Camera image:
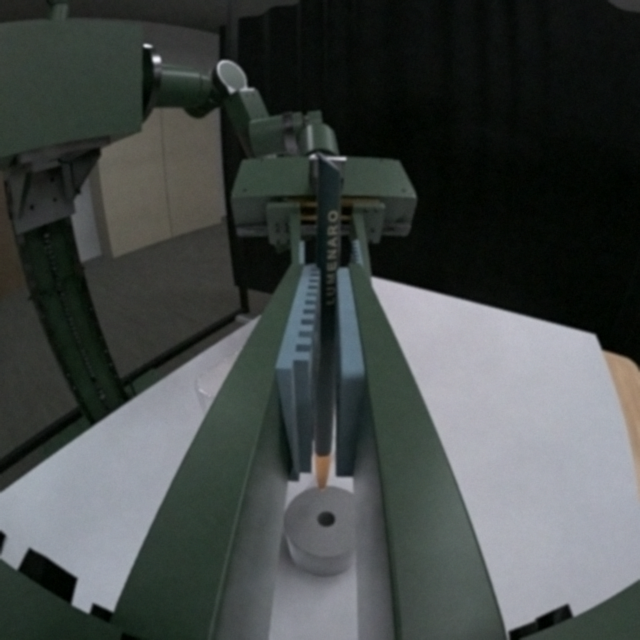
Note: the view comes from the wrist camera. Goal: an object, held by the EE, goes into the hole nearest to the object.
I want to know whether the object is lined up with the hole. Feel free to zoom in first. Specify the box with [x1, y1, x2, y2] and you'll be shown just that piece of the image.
[270, 450, 370, 550]
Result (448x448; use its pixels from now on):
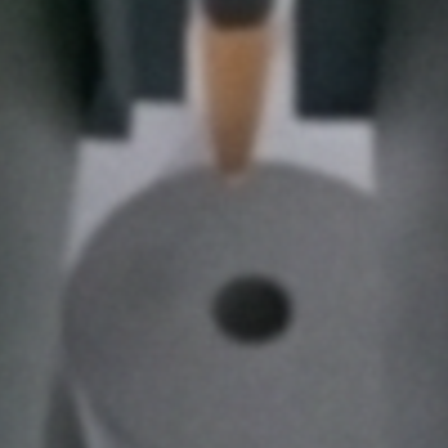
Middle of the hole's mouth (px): (252, 309)
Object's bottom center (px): (232, 183)
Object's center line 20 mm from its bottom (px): (234, 107)
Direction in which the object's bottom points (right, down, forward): [-0.01, 0.82, 0.57]
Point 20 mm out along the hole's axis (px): (254, 237)
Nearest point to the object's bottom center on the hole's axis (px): (254, 240)
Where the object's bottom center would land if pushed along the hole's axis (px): (231, 256)
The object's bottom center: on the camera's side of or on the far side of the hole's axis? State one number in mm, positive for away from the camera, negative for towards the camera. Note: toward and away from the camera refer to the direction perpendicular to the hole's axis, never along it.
8
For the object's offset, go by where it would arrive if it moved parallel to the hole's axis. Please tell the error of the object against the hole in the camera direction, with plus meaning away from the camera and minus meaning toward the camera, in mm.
+8 mm
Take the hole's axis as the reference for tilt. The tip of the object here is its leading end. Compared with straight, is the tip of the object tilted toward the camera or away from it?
The tip is tilted 5.6° away from the camera.
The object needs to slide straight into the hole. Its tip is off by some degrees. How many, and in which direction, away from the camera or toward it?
5.6 degrees, away from the camera.
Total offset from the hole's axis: 8 mm
